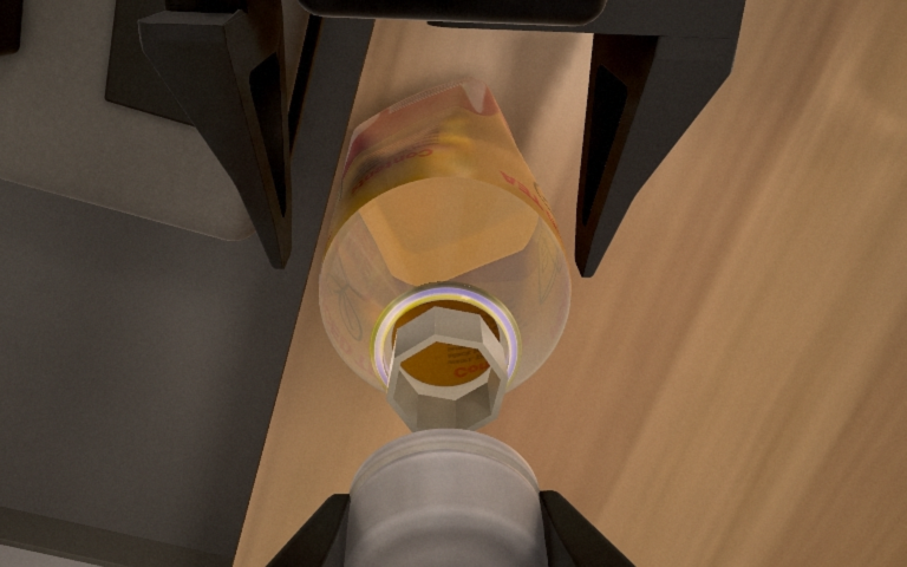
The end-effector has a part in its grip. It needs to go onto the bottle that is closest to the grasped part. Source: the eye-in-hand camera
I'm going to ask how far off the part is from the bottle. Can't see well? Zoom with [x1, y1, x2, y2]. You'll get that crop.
[210, 180, 590, 560]
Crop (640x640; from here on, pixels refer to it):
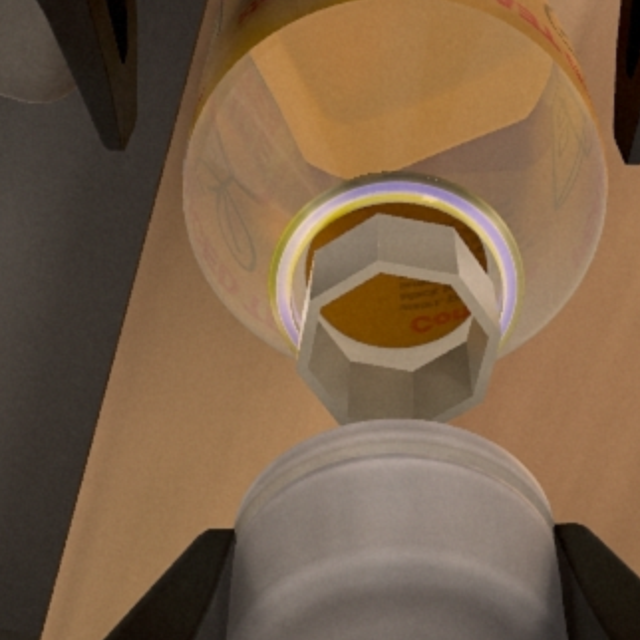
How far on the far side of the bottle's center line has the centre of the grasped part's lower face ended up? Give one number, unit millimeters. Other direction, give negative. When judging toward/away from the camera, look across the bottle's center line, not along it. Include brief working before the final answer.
Leading end at (394, 544), bottle at (398, 352)
Gap along the axis ≈ 30.0 mm
Pushed straight on, it lands at (392, 369)
Its miss has a component of 17.1 px to the far side
Scale that way ≈ 7.48 px/mm
Offset = 17.1 / 7.48 = 2.3 mm
So: +2.3
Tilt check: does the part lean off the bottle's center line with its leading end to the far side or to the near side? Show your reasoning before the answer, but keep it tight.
If it were straight, the part would be seen about 40° from end-on
It's seen about 45° from end-on
Its rear end leans 45 - 40 = 5° to the far side, so its leading end points to the near side
So: Near side
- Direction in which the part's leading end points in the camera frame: [-0.03, -0.48, 0.88]
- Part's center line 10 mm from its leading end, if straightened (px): (395, 623)
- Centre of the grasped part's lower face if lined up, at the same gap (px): (401, 524)
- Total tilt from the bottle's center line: 5°
